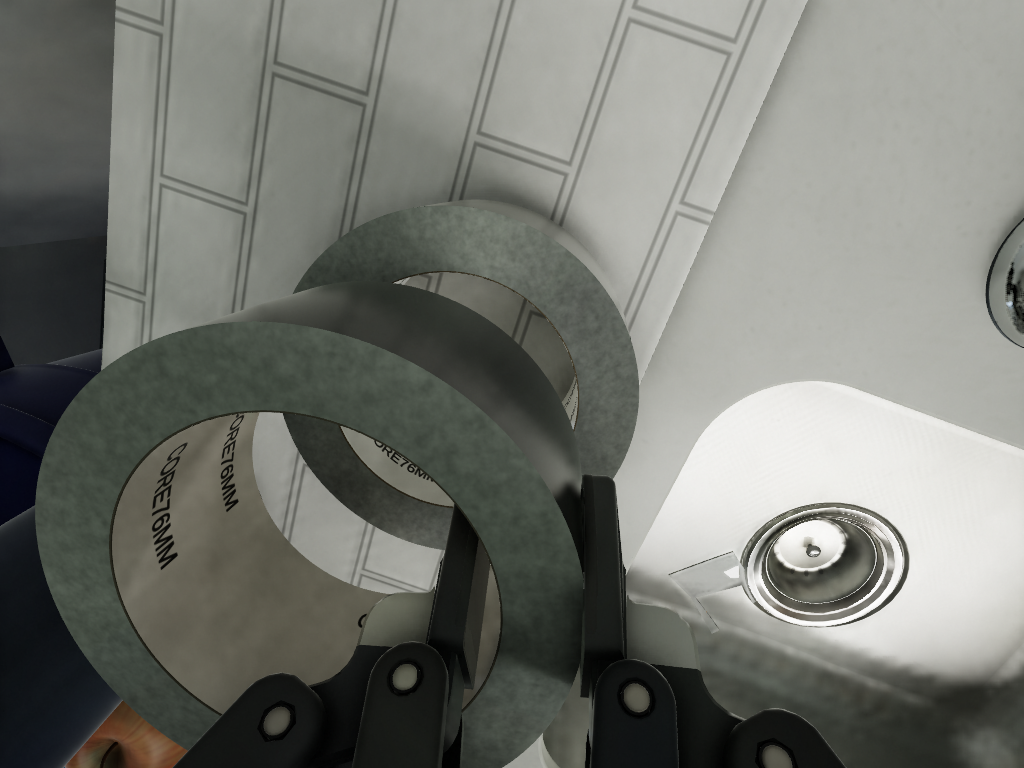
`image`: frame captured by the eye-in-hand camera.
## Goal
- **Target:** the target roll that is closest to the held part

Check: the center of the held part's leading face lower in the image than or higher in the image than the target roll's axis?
lower
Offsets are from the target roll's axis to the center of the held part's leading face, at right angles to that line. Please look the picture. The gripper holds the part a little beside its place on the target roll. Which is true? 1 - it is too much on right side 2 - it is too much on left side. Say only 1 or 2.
2
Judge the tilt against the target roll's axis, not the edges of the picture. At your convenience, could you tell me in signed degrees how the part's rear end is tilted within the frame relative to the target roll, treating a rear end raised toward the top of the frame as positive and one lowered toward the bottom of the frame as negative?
+2°
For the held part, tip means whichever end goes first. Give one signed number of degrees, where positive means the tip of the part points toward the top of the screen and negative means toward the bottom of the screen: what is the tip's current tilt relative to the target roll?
-2
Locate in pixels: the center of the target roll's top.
(451, 398)
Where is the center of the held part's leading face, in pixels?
(386, 478)
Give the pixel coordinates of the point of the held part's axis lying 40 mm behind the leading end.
(323, 570)
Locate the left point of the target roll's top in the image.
(276, 391)
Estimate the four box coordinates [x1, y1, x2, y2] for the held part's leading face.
[199, 280, 581, 636]
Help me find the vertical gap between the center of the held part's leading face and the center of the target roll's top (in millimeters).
24.7 mm
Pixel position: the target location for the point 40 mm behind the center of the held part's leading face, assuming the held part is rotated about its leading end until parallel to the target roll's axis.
(323, 575)
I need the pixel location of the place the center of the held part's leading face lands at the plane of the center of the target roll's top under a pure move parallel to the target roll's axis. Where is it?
(411, 439)
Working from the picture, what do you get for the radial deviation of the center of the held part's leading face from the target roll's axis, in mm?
20.0 mm
